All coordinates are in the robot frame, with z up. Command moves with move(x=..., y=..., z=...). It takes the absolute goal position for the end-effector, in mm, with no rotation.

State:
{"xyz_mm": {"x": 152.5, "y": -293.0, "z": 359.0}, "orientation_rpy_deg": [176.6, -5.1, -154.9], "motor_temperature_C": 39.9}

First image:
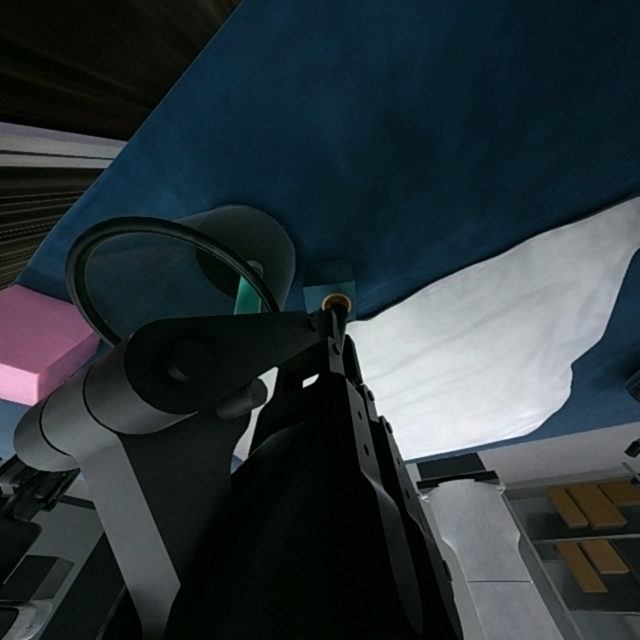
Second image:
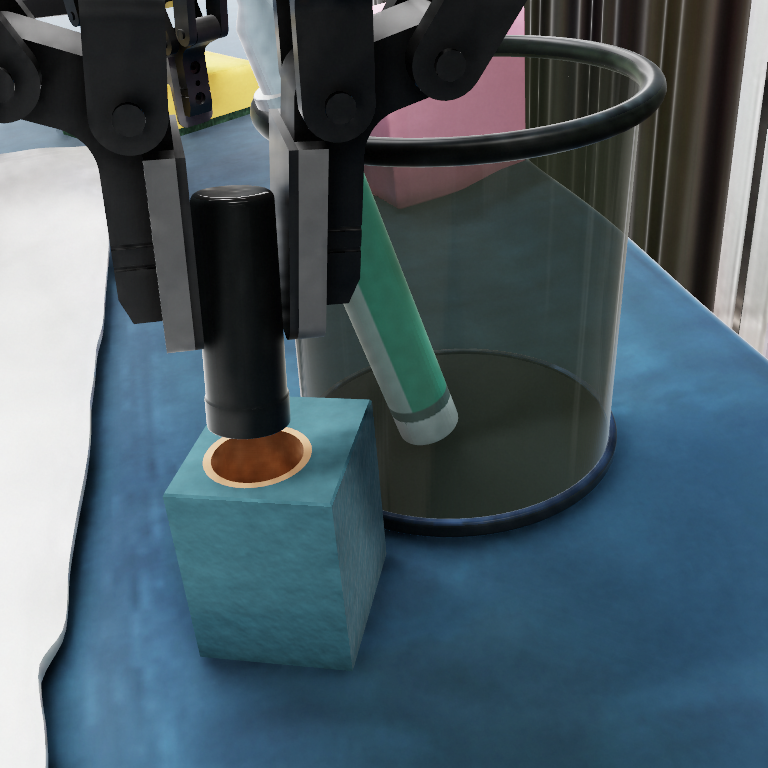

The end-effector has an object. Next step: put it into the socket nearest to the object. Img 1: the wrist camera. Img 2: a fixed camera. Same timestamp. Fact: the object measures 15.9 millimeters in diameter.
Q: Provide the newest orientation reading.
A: [176.6, -5.1, -154.9]
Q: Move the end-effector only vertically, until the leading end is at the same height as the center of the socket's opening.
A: move(x=152.5, y=-293.0, z=351.4)
